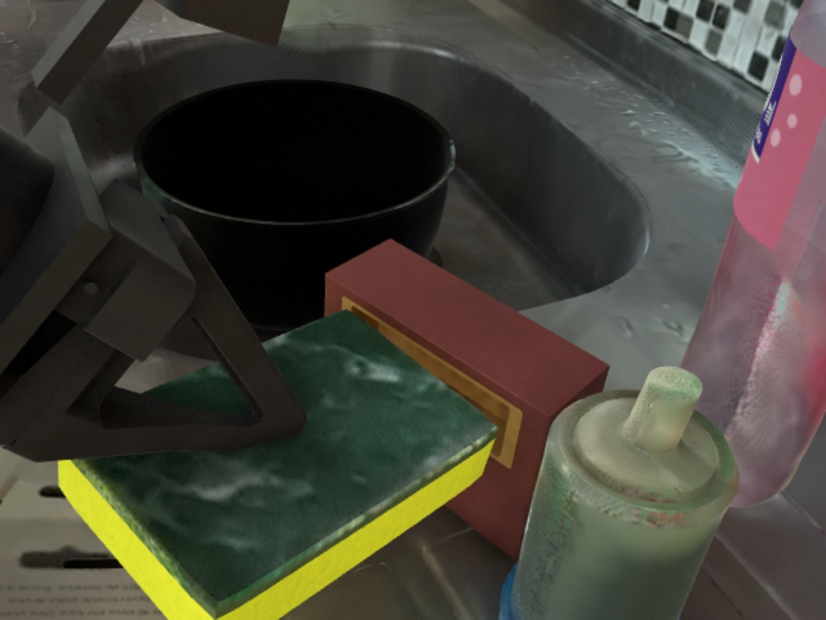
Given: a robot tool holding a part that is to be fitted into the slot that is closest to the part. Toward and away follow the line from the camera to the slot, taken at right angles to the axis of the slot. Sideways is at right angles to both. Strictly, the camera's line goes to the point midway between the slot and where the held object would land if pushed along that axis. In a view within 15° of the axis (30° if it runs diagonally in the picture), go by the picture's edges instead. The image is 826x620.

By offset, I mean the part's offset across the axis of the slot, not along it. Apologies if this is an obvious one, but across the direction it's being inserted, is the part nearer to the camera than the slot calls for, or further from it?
nearer
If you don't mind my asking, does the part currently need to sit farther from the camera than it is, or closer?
farther
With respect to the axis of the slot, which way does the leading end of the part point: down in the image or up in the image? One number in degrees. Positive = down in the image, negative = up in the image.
5
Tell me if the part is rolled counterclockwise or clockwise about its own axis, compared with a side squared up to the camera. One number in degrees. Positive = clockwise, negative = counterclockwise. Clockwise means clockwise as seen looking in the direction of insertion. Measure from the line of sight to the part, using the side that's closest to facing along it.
-34
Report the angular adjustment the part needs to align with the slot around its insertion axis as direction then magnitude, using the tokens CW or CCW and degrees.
CCW 4
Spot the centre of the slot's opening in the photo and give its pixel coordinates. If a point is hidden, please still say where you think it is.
x=423, y=379
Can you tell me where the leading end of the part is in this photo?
x=414, y=388
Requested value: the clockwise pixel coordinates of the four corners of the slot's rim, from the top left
x=351, y=304, x=510, y=407, x=499, y=459, x=349, y=355
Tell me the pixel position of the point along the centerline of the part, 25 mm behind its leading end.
x=363, y=415
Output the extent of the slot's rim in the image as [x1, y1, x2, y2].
[349, 304, 510, 459]
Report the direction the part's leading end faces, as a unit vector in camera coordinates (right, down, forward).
[0.68, -0.30, 0.67]
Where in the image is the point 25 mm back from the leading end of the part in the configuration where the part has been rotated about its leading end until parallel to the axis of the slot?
x=364, y=423
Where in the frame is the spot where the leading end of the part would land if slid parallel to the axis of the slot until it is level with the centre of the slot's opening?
x=436, y=372
